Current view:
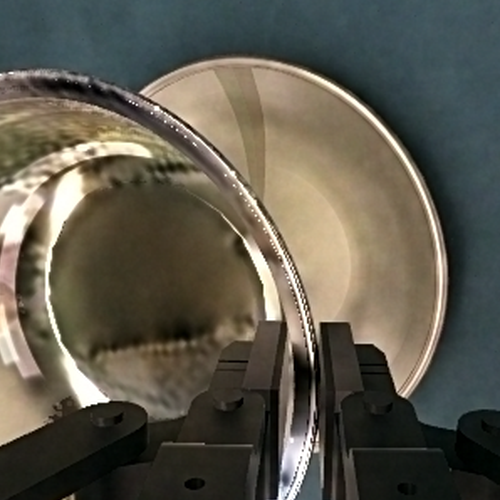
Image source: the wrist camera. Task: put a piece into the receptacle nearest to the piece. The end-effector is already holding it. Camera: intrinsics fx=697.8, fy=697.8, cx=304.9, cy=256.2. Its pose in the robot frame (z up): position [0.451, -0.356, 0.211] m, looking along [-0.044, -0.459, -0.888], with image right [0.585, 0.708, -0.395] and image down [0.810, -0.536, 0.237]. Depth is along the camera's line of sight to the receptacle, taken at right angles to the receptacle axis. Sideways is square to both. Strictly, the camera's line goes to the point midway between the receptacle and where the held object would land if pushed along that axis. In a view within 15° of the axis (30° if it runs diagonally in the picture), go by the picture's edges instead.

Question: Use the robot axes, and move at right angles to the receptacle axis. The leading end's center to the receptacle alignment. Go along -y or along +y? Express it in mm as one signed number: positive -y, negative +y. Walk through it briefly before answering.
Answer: Move down in the image ≈ 2.9 mm, along [0.99, -0.17, 0.00]
Move farther from the camera ≈ -9.1 mm, along [-0.17, -0.99, 0.00]
y: 2.9 × -0.17 + -9.1 × -0.99 = 8.5 mm
Answer: -8.5
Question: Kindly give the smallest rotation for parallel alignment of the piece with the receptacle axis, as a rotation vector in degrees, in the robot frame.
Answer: [5, -1, 0]
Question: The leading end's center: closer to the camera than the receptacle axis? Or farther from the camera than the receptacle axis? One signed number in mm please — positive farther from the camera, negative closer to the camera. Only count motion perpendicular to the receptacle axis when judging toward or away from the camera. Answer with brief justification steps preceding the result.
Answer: Leading end at (153, 303), receptacle at (242, 268)
Gap along the axis ≈ 36.9 mm
Pushed straight in, it lands at (218, 270)
Its miss has a component of 22.9 px farther from the camera
Scale that way ≈ 2.52 px/mm
Offset = 22.9 / 2.52 = 9.1 mm
Answer: 9.1
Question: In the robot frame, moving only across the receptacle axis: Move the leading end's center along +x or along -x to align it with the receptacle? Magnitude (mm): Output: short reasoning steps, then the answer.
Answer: Move down in the image ≈ 2.9 mm, along [0.99, -0.17, 0.00]
Move farther from the camera ≈ -9.1 mm, along [-0.17, -0.99, 0.00]
x: 2.9 × 0.99 + -9.1 × -0.17 = 4.4 mm
Answer: +x, 4.4 mm
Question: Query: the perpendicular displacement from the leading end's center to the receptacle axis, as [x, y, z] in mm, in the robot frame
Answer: [4.4, 8.5, 0.0]
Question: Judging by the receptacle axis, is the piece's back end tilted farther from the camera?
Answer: No
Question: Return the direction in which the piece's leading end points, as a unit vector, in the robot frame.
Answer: [-0.02, -0.08, -1.00]
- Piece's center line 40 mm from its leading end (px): (65, 349)
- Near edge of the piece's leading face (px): (263, 246)
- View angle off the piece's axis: 35°
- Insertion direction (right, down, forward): [0.39, -0.24, 0.89]
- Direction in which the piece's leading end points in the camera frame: [0.32, -0.21, 0.92]
